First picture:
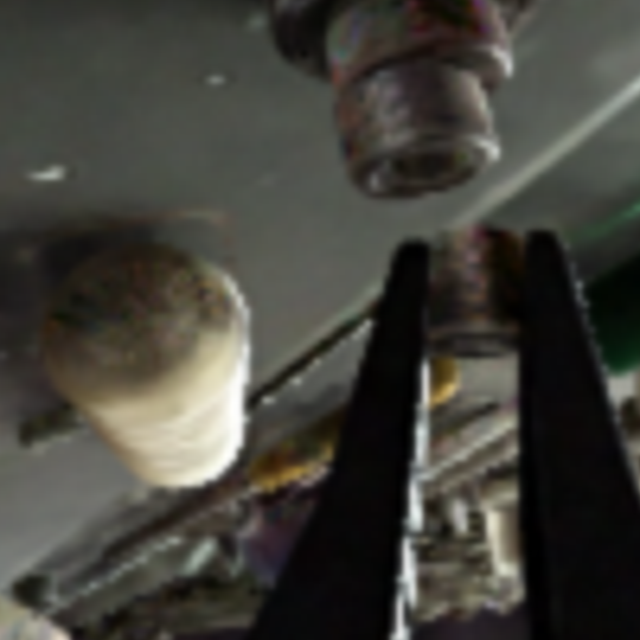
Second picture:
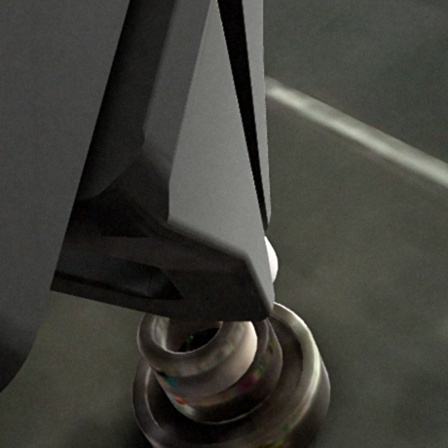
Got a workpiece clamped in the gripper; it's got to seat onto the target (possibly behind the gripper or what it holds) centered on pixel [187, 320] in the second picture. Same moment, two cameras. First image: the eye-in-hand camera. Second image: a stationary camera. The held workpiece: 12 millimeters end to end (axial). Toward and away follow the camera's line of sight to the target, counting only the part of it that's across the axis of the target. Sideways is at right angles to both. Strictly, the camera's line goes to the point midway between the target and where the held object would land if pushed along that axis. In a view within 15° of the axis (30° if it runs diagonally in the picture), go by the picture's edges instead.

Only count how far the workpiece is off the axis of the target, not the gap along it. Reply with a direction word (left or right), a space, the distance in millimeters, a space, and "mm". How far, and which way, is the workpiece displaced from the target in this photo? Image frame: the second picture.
right 9.8 mm
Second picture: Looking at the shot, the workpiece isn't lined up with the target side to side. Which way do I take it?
Left
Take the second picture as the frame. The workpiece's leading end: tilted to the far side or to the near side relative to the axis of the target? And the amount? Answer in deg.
far side, 11.8°
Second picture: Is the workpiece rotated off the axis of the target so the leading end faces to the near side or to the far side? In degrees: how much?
far side, 11.8°
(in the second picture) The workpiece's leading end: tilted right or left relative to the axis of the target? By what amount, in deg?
right, 6.9°
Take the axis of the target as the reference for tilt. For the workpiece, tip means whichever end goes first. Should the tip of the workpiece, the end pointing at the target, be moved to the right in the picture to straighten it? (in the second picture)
No
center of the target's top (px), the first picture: [423, 172]
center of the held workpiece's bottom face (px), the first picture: [477, 240]
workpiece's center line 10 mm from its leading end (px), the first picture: [476, 329]
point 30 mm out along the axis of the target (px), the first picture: [489, 453]
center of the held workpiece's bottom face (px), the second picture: [240, 273]
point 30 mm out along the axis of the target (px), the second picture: [108, 182]
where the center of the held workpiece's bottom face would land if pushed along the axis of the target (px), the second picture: [251, 296]
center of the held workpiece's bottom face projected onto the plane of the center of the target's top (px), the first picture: [466, 194]
